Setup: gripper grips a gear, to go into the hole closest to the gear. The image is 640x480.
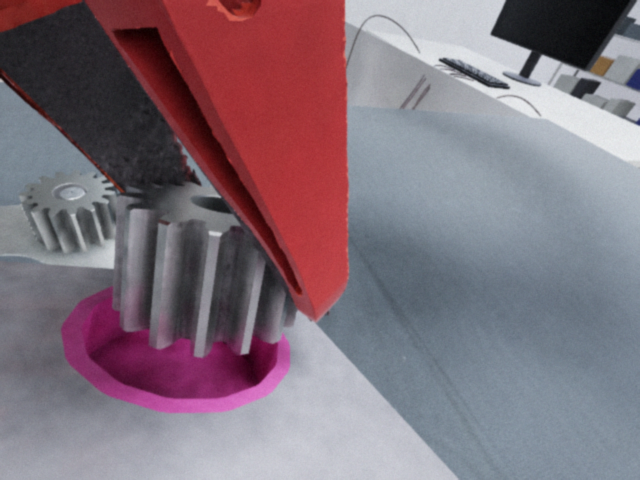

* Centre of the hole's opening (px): (191, 330)
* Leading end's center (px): (212, 302)
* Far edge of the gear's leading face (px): (221, 268)
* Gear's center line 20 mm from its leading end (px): (223, 227)
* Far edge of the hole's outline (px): (205, 290)
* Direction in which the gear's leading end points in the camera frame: [-0.22, 0.93, 0.29]
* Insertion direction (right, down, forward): [-0.34, 0.91, 0.23]
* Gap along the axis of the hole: 8.1 mm
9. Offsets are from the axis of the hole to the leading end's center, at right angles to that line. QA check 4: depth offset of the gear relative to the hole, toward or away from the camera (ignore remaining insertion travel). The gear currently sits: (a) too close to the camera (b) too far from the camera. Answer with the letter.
b
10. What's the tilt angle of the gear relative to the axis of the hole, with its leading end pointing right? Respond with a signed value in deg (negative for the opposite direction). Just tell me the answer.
+7.9
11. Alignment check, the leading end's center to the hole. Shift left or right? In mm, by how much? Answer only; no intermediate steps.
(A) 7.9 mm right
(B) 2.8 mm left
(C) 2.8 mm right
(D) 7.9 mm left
B
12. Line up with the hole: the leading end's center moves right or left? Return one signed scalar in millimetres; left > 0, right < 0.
+2.8
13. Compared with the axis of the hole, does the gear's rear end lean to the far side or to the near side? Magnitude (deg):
Near side, 1.7°
